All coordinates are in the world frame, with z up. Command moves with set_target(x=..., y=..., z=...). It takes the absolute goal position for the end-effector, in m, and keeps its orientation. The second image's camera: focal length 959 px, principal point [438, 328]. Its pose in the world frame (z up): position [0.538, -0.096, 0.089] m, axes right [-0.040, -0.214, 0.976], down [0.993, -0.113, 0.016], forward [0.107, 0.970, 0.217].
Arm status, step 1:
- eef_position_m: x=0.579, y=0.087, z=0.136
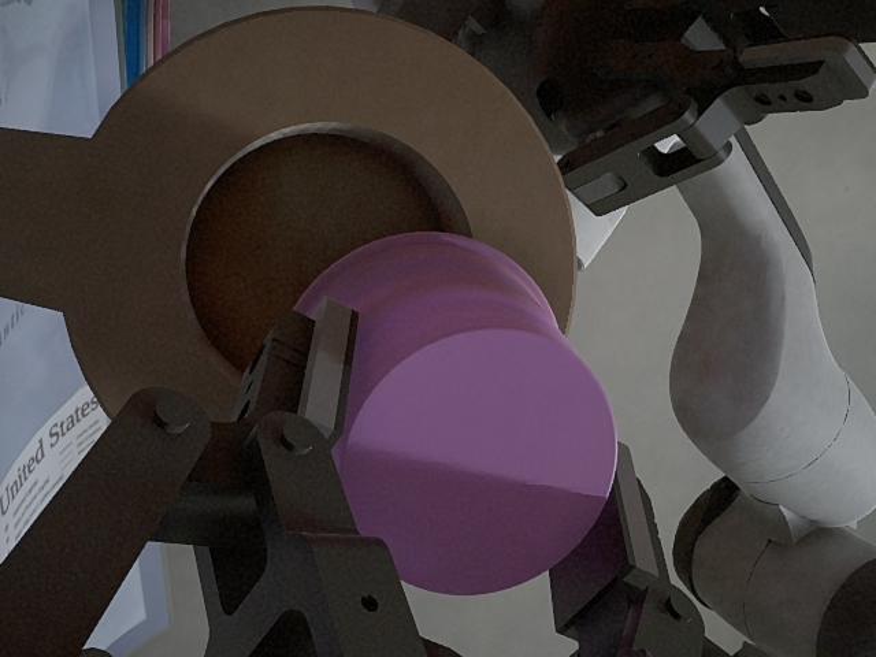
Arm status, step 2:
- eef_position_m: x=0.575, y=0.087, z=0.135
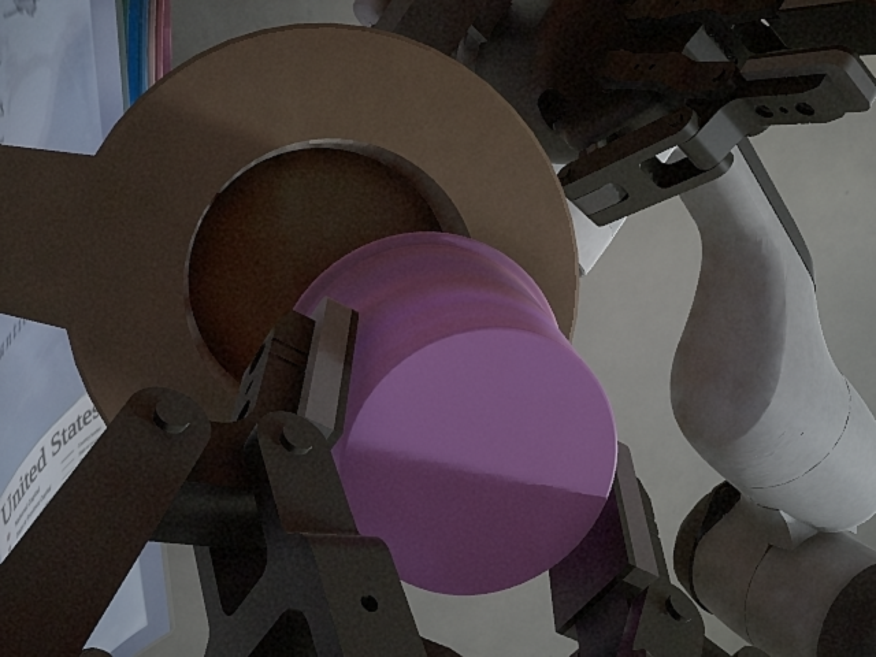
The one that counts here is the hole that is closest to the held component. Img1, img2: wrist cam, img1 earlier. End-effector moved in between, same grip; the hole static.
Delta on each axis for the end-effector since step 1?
x=-0.004, y=0.000, z=-0.001
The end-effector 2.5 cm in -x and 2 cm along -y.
set_target(x=0.550, y=0.067, z=0.135)
